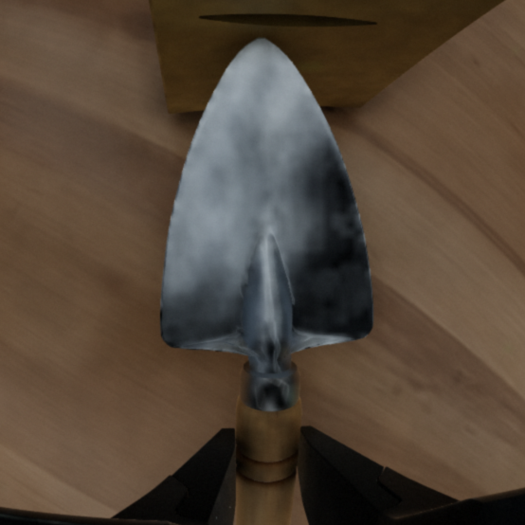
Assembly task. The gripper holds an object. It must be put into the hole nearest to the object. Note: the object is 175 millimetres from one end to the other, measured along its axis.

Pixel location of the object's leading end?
(261, 37)
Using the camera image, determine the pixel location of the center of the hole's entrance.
(290, 20)
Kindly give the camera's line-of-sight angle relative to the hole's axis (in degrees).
58.2°
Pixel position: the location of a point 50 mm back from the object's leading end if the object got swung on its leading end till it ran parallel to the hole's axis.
(289, 248)
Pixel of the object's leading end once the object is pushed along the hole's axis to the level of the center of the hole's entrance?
(260, 33)
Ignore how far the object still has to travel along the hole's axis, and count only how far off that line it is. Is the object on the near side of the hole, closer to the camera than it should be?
No
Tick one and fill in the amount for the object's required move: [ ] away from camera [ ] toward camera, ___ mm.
Toward camera, 4.1 mm
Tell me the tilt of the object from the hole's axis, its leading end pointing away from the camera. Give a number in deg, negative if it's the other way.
-5.9
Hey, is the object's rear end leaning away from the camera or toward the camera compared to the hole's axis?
away
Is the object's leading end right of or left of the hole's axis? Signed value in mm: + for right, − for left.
-7.2
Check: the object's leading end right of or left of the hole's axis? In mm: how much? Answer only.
left, 7.2 mm
